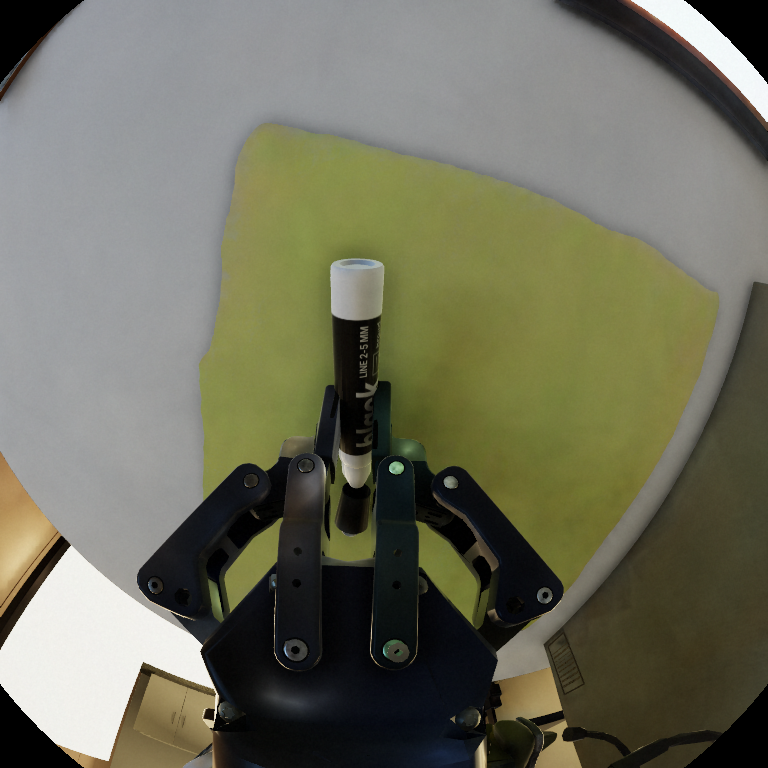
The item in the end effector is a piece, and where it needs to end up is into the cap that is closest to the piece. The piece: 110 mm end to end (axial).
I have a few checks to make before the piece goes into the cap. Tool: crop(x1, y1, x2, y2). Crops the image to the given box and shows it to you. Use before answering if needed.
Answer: crop(280, 420, 430, 570)
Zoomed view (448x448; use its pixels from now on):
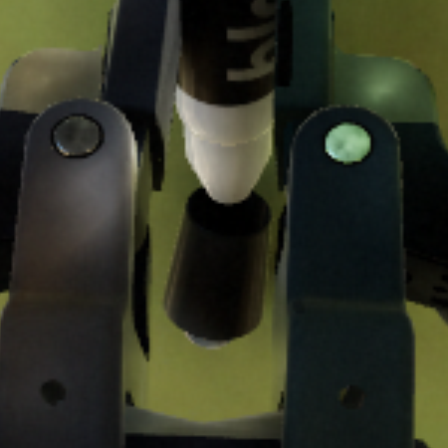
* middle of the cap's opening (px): (228, 210)
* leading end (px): (228, 186)
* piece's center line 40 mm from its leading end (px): (227, 10)
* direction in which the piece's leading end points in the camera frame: [-0.05, 0.84, 0.54]
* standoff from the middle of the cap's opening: 0.0030 m
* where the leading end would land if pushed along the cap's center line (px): (226, 199)
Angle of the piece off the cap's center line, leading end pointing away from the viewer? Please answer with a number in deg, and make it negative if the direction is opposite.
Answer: 14
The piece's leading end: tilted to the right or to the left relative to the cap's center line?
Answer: right
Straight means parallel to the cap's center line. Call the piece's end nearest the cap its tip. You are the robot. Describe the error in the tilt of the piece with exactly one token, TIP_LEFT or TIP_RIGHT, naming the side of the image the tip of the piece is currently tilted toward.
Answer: TIP_RIGHT
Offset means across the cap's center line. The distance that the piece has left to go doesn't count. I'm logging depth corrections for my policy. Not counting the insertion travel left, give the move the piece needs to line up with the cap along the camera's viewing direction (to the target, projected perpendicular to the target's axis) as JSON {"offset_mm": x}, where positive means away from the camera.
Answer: {"offset_mm": -3.0}
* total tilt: 15°
